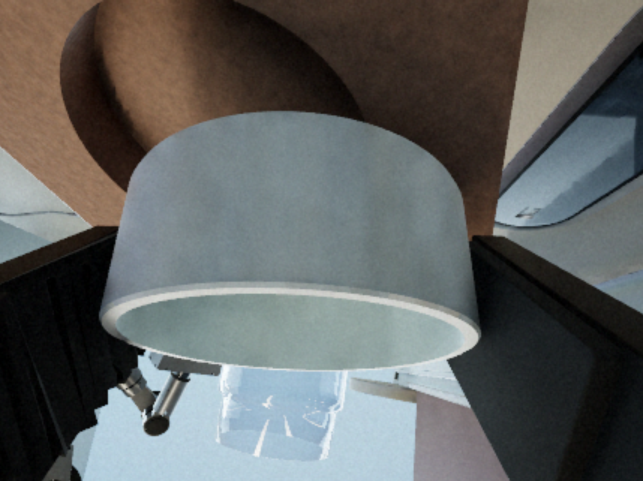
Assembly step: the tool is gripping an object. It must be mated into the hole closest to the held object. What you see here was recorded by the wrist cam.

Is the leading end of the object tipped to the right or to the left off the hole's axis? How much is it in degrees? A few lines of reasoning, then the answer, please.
Leading end at [297, 224]
20 mm back along its center line: [293, 311]
If it were straight, that would be at [278, 303]
The difference has a component of 18.1 px to the right
At about 4.94 px/mm, that's 18.1 / 4.94 = 3.7 mm
Its back end leans asin(3.7 / 20) = 11° that way, so its leading end points to the left
So: 11° left

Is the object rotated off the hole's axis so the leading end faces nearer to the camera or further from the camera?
Nearer
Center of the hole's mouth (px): [222, 160]
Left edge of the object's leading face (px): [132, 194]
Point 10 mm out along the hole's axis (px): [209, 191]
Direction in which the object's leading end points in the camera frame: [0.03, -0.94, 0.34]
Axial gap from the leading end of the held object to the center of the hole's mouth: 14.5 mm
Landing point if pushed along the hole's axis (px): [309, 176]
